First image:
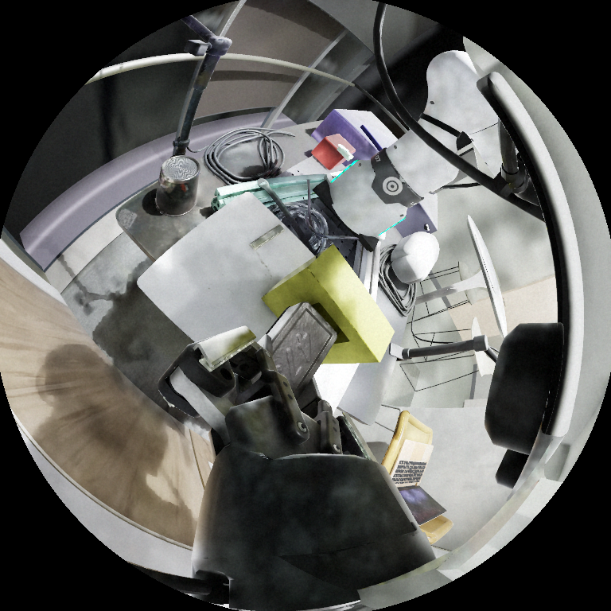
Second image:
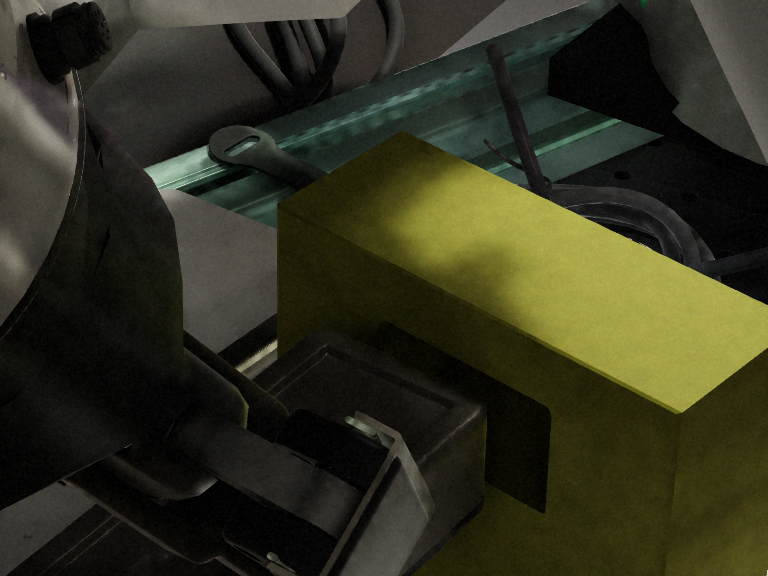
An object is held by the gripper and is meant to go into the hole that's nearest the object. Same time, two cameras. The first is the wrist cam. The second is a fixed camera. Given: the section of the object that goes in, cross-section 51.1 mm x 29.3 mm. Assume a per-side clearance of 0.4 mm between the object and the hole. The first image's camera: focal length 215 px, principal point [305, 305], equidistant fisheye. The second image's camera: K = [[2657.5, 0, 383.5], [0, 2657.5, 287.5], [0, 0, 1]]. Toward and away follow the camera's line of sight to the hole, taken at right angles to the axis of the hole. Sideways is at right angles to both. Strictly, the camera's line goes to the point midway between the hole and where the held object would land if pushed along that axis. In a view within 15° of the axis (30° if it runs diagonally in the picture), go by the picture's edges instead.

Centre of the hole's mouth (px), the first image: [325, 324]
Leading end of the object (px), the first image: [314, 318]
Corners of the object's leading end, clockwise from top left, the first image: [291, 305], [307, 299], [338, 331], [320, 334]
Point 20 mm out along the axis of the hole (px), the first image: [314, 338]
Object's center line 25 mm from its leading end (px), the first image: [300, 337]
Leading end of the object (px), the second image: [407, 407]
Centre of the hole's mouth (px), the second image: [459, 414]
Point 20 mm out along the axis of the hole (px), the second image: [402, 454]
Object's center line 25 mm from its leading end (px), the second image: [342, 463]
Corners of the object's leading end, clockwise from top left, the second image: [329, 322], [489, 394], [485, 492], [330, 419]
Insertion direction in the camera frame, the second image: [0.66, -0.42, 0.62]
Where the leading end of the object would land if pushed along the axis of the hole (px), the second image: [418, 399]
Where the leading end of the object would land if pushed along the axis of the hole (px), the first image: [316, 315]
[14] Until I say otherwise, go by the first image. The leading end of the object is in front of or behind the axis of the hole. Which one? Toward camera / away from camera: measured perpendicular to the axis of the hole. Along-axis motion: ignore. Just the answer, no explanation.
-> In front
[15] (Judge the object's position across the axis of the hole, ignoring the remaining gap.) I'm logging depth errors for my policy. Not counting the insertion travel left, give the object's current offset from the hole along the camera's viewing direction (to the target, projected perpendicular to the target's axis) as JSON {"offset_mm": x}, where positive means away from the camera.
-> {"offset_mm": -2.4}
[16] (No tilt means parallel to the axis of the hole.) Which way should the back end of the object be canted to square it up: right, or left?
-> It should be canted left.
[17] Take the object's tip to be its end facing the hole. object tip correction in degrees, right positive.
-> 4
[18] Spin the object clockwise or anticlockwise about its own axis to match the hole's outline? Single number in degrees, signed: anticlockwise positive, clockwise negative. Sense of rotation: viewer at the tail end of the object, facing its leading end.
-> 0
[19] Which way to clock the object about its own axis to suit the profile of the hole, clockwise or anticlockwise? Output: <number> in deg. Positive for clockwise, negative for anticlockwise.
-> 0
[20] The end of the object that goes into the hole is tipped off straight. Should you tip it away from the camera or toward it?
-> away
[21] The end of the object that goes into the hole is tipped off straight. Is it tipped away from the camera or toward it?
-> toward
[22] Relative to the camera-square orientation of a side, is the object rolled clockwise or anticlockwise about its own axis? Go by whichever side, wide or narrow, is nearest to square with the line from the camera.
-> Clockwise
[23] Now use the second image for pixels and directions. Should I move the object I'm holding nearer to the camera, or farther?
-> I should move it nearer.
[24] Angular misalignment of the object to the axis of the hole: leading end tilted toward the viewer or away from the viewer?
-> Away
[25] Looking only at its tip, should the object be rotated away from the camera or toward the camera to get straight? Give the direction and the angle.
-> Toward the camera, 2°
